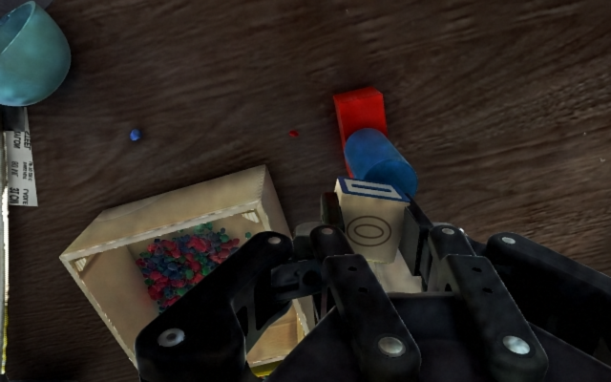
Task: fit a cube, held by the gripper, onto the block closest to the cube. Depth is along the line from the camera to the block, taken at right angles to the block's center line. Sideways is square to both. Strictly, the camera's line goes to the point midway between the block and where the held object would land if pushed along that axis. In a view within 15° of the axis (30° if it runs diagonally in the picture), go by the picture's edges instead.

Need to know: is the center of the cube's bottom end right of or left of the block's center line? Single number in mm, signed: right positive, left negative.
-18
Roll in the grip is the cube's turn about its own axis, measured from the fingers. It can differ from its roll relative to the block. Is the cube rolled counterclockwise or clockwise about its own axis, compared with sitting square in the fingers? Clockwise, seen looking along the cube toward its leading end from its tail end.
clockwise
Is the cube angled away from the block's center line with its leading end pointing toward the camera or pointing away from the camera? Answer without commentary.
away
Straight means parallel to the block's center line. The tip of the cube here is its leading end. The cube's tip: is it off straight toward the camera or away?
Away, by 7°.
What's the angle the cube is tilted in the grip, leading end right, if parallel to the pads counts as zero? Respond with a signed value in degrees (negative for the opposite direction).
0
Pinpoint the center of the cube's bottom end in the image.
(359, 208)
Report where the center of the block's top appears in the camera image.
(389, 187)
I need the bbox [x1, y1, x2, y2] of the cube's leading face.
[325, 174, 395, 240]
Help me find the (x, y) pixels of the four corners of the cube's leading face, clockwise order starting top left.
(337, 174), (395, 184), (380, 240), (325, 231)
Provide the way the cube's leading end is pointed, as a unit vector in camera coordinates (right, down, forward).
[-0.02, -0.30, 0.95]
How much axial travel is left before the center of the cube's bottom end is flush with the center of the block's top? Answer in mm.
4 mm
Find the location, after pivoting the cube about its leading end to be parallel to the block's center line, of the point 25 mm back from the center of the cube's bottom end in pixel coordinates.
(370, 234)
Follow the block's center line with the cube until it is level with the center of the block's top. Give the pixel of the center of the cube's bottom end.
(358, 204)
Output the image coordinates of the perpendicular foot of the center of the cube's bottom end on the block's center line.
(392, 191)
